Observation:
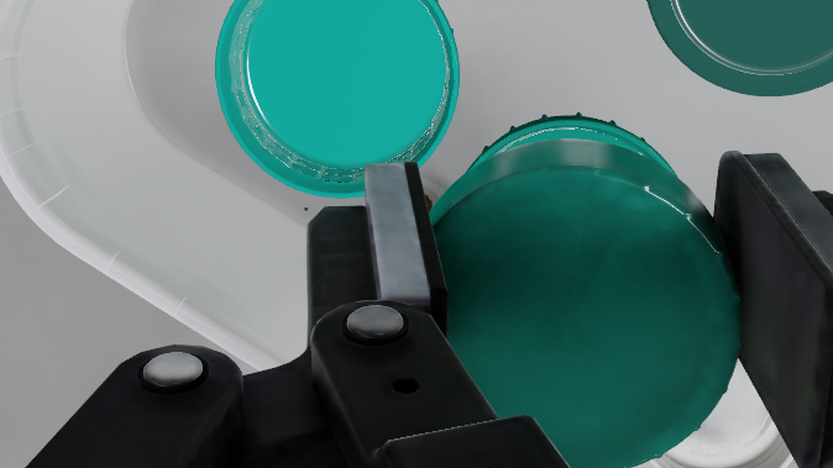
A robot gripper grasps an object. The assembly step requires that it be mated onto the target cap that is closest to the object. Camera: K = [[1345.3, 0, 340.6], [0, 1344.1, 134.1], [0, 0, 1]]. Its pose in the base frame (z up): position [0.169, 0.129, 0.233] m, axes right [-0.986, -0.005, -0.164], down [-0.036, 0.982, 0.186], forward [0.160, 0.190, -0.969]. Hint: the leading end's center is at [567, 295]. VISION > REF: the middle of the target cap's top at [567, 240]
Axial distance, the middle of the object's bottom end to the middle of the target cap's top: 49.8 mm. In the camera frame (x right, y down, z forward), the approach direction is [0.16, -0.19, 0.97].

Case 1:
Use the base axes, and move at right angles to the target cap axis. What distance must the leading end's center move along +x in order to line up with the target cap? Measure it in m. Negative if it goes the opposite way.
-0.0001

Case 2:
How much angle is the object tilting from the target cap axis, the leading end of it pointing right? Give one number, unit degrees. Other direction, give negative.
0

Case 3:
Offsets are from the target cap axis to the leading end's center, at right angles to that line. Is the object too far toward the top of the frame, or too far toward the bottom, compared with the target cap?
Too far toward the top

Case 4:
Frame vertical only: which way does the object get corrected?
Toward the bottom

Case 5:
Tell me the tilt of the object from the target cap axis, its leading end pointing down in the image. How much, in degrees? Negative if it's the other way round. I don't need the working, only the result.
-5

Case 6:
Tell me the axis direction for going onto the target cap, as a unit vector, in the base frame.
[0.00, 0.00, -1.00]

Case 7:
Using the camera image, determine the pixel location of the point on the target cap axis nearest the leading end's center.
[566, 342]

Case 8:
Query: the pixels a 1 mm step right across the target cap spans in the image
6.2

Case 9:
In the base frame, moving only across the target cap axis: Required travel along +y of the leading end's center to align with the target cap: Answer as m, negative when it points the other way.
0.0063

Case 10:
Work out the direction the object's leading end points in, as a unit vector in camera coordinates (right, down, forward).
[0.16, -0.27, 0.95]

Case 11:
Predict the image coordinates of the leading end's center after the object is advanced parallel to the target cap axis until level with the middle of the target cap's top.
[568, 203]

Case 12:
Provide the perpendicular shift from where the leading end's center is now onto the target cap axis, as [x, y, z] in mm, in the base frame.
[-0.1, 6.3, 0.0]
